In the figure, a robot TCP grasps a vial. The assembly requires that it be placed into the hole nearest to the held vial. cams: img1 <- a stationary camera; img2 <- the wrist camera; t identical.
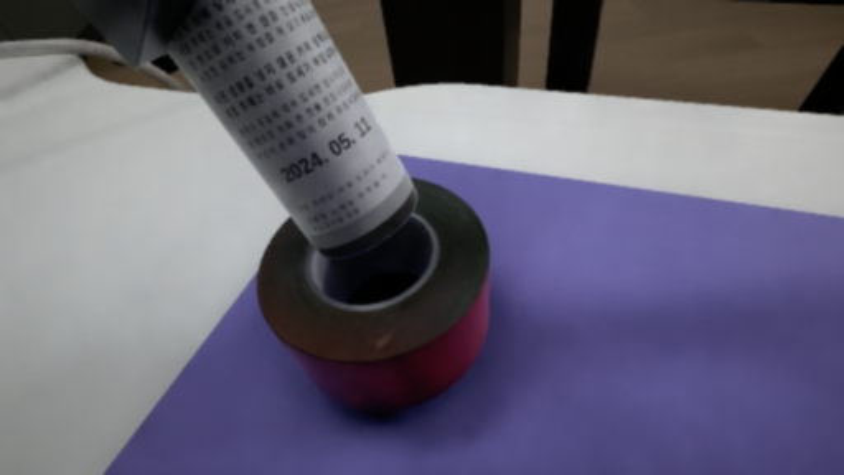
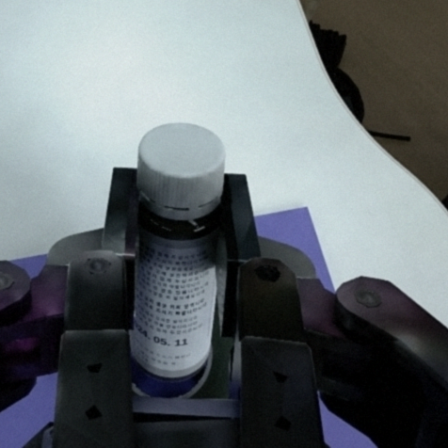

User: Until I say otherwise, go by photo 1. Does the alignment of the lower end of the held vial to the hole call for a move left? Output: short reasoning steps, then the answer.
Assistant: Bottom at (370, 224), hole at (371, 252)
Gap along the axis ≈ 7.9 mm
Pushed straight in, it lands at (377, 249)
Its miss has a component of 7.4 px right
Scale that way ≈ 4.57 px/mm
Offset = 7.4 / 4.57 = 1.6 mm
Answer: Yes

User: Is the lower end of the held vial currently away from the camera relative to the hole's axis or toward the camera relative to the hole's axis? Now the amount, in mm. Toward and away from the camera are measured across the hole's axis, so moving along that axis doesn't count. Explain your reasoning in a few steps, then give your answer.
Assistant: Bottom at (370, 224), hole at (371, 252)
Gap along the axis ≈ 7.9 mm
Pushed straight in, it lands at (377, 249)
Its miss has a component of 1.5 px away from the camera
Scale that way ≈ 3.35 px/mm
Offset = 1.5 / 3.35 = 0.4 mm
Answer: Away, 0.4 mm

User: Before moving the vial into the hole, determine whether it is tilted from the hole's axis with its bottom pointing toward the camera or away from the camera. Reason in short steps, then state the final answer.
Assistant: If it were straight, the vial would be seen about 46° from end-on
It's seen about 68° from end-on
Its back end leans 68 - 46 = 22° away from the camera, so its bottom points toward the camera
Answer: Toward
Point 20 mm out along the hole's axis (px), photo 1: (349, 184)
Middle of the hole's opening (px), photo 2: (164, 351)
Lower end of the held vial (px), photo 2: (169, 349)
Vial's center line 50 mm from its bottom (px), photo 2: (176, 231)
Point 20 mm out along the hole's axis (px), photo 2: (164, 339)
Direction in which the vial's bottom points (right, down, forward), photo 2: [-0.01, 0.83, 0.56]
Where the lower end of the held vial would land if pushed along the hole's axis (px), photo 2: (169, 353)
